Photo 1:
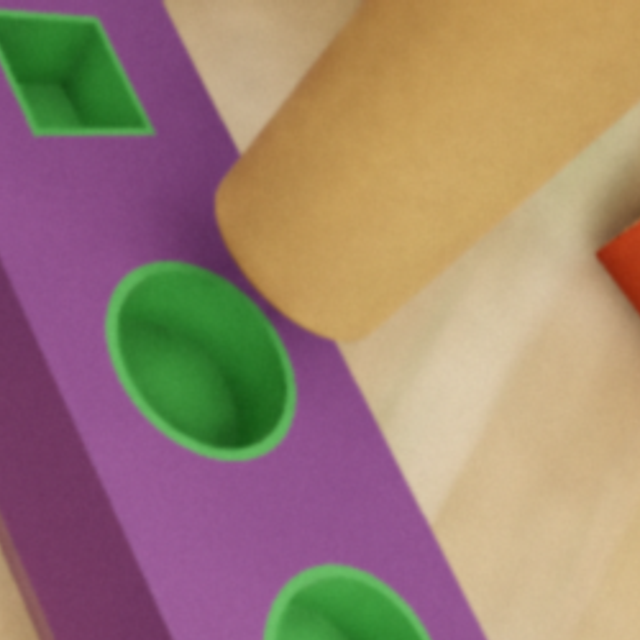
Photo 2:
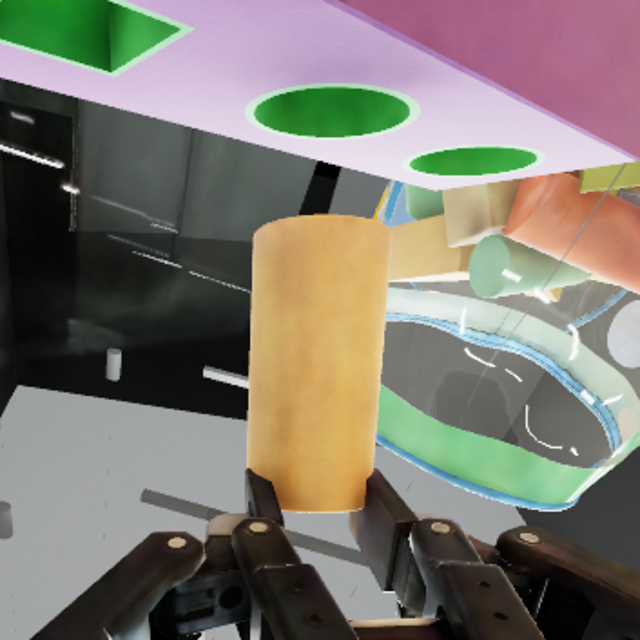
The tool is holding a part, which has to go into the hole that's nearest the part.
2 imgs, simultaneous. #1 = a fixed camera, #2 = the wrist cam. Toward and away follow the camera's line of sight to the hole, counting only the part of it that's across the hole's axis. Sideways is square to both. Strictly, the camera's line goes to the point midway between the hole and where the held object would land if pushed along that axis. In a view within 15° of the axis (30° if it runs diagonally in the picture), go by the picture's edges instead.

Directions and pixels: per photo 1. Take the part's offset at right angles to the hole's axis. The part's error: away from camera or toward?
Away from the camera.
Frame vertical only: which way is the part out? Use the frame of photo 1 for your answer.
Toward the top
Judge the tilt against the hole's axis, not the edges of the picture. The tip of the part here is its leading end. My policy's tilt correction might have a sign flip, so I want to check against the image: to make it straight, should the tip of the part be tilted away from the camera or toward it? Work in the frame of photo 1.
The tip should be tilted away from the camera.
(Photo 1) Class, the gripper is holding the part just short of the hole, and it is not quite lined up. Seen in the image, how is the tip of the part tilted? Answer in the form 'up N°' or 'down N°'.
down 2°
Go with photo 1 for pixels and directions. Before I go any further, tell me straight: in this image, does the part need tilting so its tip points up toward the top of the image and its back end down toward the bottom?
Yes
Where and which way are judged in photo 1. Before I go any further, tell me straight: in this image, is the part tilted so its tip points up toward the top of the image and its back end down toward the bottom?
No
